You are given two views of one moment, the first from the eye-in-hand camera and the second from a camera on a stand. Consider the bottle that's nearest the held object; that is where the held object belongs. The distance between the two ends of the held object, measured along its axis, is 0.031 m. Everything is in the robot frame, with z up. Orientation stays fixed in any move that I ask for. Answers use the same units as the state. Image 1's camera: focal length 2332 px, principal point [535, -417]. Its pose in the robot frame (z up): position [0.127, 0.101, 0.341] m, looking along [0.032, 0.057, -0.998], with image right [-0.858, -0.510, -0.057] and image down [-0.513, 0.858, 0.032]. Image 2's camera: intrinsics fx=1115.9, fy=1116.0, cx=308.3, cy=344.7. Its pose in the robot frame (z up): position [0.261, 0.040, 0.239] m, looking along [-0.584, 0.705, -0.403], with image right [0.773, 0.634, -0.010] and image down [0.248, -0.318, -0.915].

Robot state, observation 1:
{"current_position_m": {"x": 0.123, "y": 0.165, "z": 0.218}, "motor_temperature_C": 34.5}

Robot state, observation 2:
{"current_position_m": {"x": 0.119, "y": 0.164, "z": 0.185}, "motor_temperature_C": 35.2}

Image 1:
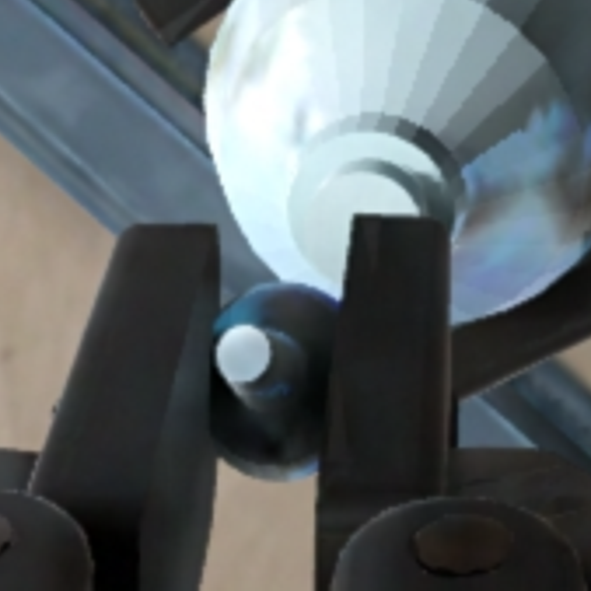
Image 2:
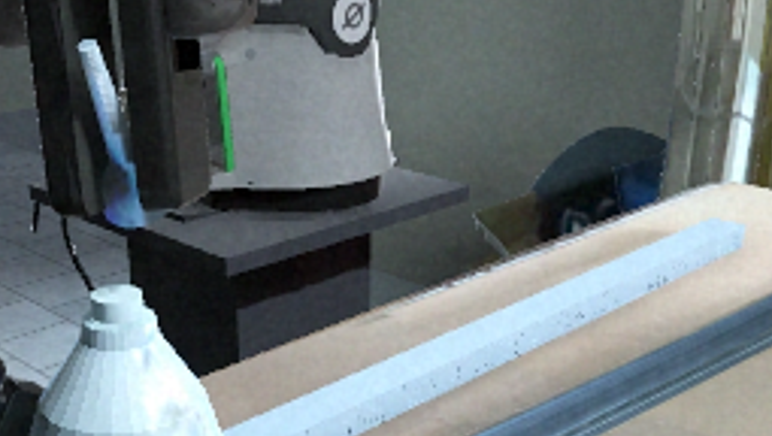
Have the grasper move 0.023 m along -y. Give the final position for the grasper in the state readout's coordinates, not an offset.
{"x": 0.119, "y": 0.141, "z": 0.185}
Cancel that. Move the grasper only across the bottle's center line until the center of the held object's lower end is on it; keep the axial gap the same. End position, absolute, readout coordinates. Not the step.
{"x": 0.119, "y": 0.157, "z": 0.185}
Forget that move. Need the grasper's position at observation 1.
{"x": 0.123, "y": 0.165, "z": 0.218}
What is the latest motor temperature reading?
35.2 C
